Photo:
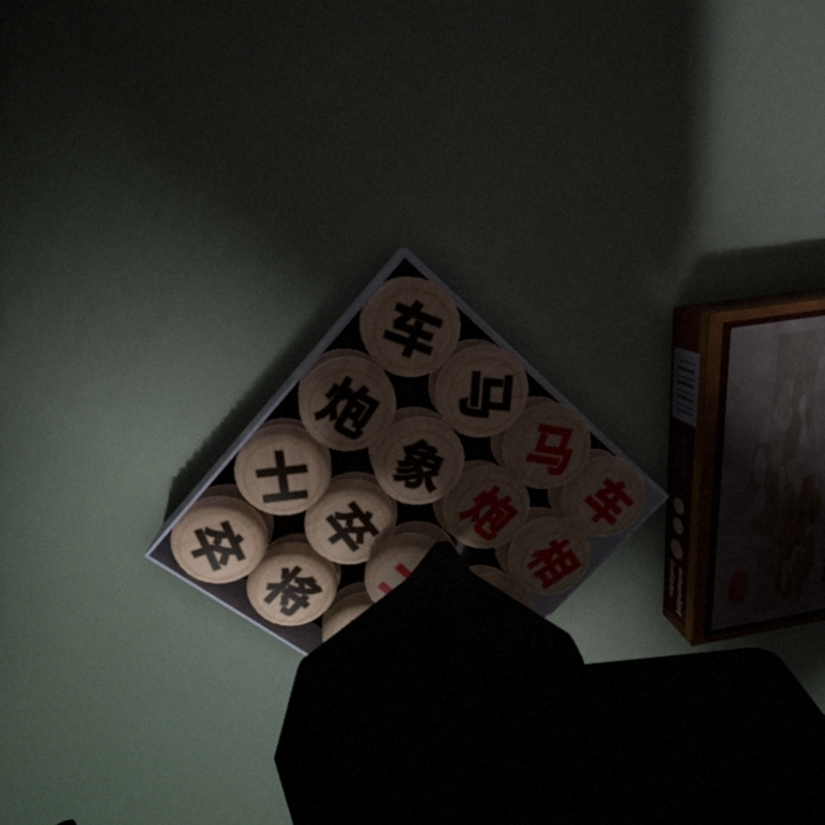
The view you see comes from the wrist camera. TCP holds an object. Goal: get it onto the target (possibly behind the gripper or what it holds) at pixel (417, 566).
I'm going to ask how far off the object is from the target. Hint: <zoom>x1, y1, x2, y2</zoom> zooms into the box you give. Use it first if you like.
<zoom>330, 450, 500, 620</zoom>
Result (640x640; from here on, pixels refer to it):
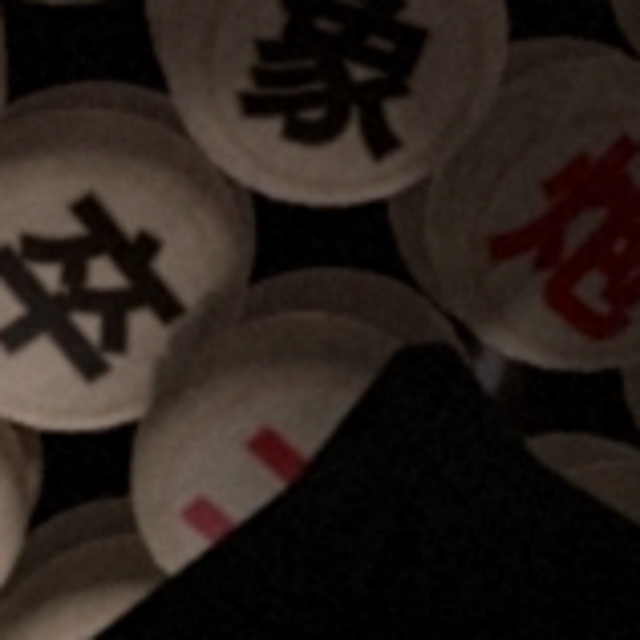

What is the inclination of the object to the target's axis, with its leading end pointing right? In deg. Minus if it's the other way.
5

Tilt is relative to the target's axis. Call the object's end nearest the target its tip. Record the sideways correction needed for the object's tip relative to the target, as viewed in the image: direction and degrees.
Left, 5°

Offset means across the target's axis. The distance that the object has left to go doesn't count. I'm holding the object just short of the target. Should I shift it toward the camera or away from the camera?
I should shift it away from the camera.

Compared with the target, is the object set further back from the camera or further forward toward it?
Further forward

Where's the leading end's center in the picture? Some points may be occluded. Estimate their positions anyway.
(300, 444)

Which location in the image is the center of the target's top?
(329, 439)

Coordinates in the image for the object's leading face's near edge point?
(265, 307)

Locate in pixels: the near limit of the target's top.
(296, 312)

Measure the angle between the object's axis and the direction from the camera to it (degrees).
33

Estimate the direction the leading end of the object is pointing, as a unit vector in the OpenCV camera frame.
[-0.05, -0.30, 0.95]

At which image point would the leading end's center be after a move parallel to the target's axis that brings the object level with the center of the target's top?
(287, 390)

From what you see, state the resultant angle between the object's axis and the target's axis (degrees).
5
